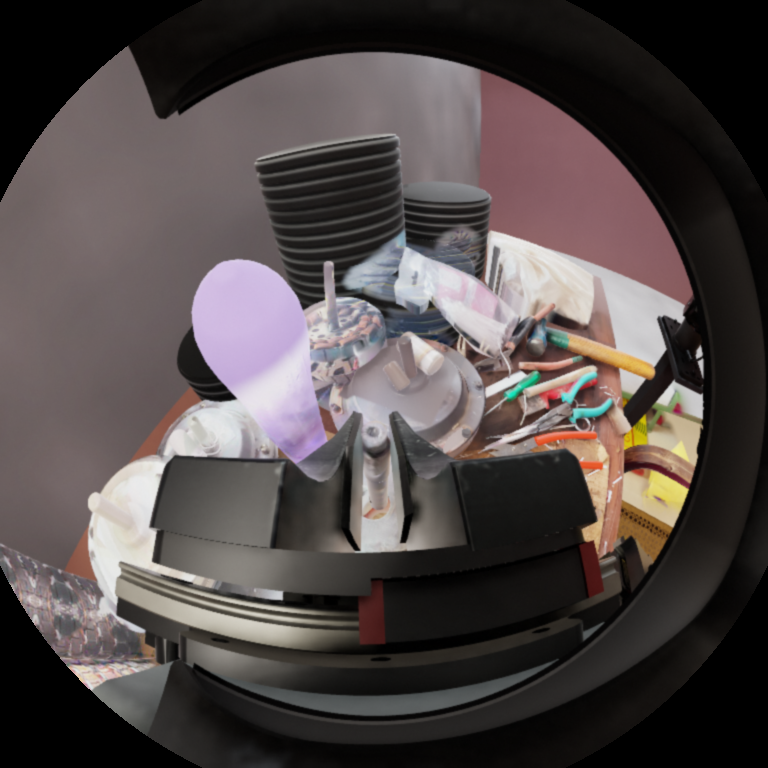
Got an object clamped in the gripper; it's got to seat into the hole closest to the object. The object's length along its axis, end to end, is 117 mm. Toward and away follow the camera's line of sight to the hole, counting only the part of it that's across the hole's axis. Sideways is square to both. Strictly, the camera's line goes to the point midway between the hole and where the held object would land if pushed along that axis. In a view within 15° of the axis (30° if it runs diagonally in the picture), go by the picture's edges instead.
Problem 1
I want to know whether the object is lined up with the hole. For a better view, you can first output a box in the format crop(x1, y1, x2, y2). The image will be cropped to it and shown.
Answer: crop(340, 460, 440, 560)
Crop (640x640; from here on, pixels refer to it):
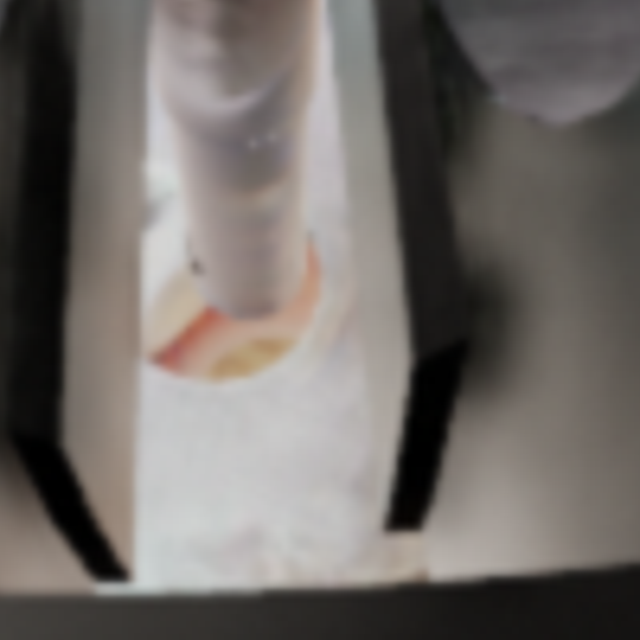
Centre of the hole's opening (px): [215, 280]
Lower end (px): [249, 269]
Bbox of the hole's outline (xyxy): [109, 181, 322, 382]
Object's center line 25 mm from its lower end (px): [245, 210]
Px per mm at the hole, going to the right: 7.8
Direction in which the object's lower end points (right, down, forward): [0.00, 0.63, 0.78]
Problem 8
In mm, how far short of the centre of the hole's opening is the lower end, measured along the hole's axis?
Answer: Hard to tell at this size: probably 0 to 22 mm. A closer look would settle it.
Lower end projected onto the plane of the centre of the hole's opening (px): [251, 276]
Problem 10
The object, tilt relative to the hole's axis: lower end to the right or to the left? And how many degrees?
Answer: 4 degrees left
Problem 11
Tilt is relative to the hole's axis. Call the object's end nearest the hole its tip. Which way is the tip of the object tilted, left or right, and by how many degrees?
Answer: Left, 4 degrees
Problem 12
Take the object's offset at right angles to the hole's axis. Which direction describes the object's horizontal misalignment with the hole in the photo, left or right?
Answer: Right
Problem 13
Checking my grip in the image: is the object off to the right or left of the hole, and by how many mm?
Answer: Right, 5 mm
